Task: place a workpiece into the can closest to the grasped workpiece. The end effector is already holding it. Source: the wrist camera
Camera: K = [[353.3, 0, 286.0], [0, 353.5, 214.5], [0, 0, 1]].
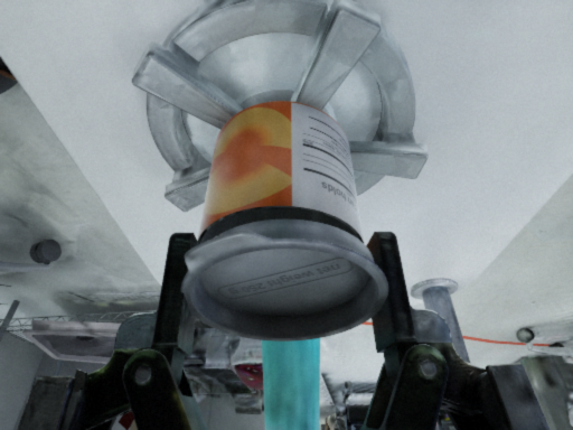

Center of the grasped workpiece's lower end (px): (284, 276)
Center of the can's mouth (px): (280, 256)
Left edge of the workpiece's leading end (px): (195, 276)
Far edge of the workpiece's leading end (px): (284, 315)
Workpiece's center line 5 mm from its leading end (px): (284, 289)
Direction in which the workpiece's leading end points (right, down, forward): [-0.01, -0.76, 0.66]
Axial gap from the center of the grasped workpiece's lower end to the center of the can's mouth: 14.0 mm
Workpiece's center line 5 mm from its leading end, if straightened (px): (284, 289)
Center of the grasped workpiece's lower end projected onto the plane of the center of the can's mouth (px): (284, 241)
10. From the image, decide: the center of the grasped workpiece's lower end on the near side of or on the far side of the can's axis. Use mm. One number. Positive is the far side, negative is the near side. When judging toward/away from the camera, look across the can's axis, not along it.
-10.8
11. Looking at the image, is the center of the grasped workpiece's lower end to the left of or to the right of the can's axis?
Right
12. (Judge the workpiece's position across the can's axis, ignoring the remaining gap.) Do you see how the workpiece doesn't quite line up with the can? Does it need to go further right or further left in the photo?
It needs to go further left.
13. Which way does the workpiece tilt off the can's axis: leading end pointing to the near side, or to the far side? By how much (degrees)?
4 degrees to the far side
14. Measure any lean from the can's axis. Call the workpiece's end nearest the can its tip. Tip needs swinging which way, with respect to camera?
Toward the camera.
